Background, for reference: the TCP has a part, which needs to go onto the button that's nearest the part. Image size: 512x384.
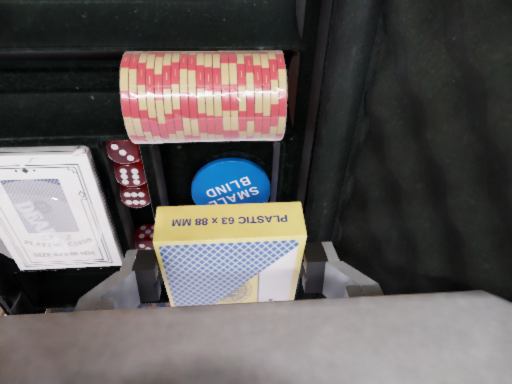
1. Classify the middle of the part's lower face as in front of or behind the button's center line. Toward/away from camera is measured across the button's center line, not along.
Behind
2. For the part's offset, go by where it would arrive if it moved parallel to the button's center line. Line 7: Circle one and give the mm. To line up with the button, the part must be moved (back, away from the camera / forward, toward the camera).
Forward, toward the camera, 4.1 mm
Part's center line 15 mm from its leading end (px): (232, 283)
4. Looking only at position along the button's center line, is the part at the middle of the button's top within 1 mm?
No
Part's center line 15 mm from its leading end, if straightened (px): (232, 281)
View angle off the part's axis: 57.4°
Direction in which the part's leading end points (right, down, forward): [-0.07, -0.74, 0.67]
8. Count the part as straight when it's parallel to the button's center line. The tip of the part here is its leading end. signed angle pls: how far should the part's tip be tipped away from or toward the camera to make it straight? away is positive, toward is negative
+5.7°
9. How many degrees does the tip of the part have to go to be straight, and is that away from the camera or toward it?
5.7°, away from the camera
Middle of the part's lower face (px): (231, 258)
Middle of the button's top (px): (231, 192)
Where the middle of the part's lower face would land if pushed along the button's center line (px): (229, 197)
